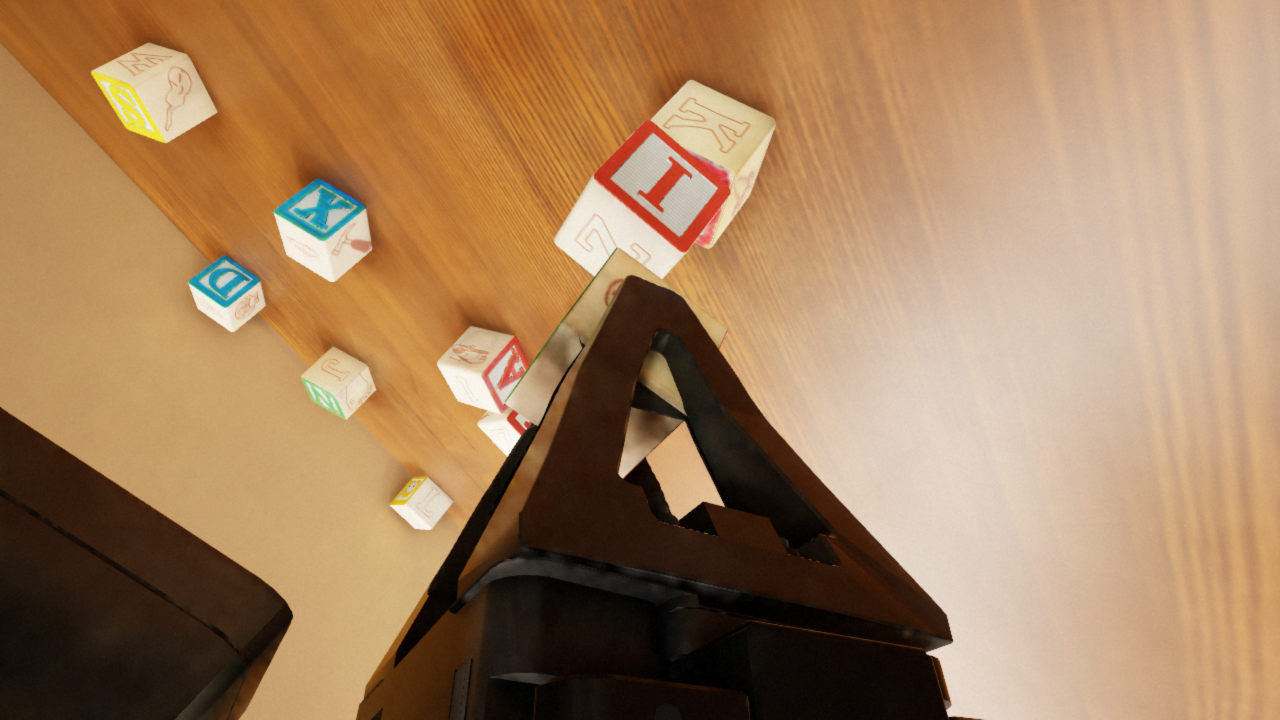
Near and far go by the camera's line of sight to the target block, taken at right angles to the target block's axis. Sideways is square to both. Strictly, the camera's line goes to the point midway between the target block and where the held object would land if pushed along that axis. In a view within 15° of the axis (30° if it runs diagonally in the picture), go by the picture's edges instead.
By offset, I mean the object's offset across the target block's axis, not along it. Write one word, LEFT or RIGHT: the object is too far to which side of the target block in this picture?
RIGHT
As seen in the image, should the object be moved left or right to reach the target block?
Left
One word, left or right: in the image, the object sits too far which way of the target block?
right
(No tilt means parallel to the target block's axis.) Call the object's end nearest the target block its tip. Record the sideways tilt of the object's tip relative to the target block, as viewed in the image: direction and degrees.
Left, 3°
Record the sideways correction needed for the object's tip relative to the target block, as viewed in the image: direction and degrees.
Right, 3°
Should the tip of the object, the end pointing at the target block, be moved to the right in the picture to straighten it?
Yes
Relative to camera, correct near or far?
Far
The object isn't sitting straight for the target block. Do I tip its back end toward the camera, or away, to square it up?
Away
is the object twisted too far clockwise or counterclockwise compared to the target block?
counterclockwise
